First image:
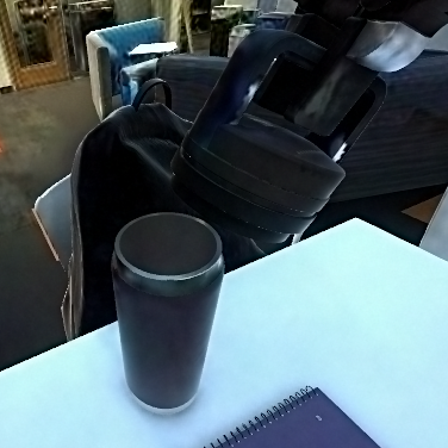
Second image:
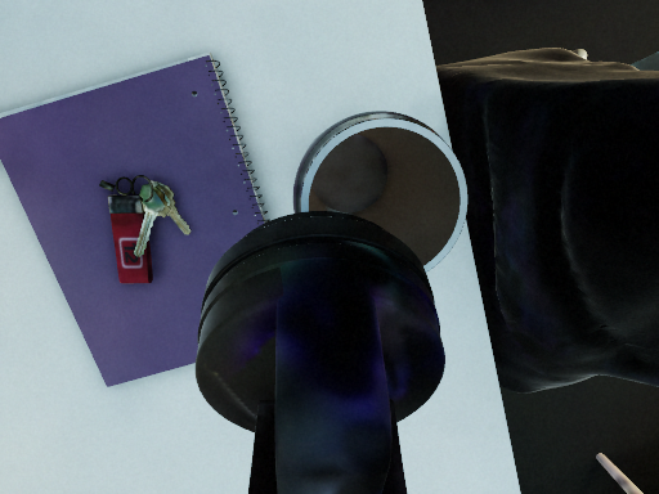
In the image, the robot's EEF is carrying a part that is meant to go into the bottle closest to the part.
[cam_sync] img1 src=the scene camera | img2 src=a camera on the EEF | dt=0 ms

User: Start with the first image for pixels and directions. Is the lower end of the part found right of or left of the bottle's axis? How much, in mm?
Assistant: right, 34.4 mm

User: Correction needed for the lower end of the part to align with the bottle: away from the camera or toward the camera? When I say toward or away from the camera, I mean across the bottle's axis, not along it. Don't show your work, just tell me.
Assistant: away

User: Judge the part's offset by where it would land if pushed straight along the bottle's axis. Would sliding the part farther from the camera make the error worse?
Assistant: No

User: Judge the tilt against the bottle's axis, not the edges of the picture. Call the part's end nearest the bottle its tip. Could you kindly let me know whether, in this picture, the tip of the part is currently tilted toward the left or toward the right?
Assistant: The tip is tilted toward the left.

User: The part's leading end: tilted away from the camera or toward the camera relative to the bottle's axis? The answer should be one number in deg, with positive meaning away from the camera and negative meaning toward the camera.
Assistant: -12

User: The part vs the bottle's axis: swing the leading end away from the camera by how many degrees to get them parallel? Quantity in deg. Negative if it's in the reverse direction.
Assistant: 12
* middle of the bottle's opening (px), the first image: (166, 241)
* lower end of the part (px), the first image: (227, 204)
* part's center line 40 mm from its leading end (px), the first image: (272, 133)
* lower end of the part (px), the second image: (317, 290)
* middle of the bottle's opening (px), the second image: (384, 205)
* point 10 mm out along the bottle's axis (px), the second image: (388, 209)
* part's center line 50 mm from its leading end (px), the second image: (323, 420)
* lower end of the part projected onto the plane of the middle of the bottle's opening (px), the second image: (316, 256)
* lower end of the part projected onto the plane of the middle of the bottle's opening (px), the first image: (215, 264)

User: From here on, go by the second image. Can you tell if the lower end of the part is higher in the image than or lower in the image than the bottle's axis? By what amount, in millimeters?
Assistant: lower, 23.6 mm

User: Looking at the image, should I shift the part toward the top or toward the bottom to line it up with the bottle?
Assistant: Shift it toward the top of the image.
